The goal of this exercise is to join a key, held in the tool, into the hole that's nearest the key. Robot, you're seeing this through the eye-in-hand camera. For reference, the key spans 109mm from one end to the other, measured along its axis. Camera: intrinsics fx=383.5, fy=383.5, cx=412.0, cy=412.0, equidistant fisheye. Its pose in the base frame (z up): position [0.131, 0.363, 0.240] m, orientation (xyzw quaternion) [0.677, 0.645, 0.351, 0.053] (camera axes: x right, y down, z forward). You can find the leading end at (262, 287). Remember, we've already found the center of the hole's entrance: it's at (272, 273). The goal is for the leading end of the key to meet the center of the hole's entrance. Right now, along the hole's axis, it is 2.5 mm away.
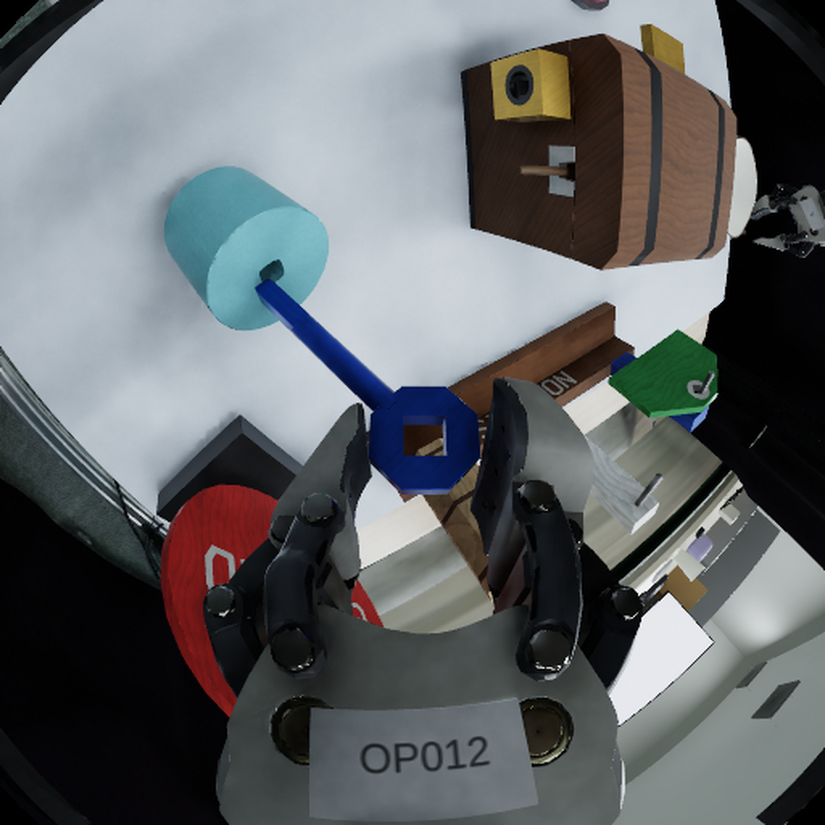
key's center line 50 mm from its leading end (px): (337, 358)
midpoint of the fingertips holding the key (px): (423, 412)
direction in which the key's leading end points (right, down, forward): [-0.71, -0.65, 0.26]
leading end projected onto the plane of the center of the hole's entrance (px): (259, 284)
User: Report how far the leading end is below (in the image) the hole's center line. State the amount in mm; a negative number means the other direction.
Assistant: 7.1
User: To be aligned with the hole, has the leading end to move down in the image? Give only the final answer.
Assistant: no
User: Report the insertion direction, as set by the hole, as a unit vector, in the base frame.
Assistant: [-0.36, -0.41, -0.84]
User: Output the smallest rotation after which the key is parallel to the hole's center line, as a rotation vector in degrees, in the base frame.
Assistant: [2, 0, -1]
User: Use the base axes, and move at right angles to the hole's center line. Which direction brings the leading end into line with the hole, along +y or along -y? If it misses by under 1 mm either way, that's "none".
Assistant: +y
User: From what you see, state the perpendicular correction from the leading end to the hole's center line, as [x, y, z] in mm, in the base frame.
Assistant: [-4.3, 5.6, -0.9]
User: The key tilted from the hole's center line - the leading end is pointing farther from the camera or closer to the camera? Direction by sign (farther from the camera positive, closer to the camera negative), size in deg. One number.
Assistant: -0.9
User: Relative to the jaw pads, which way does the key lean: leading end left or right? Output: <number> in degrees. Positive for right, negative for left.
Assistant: -45.6
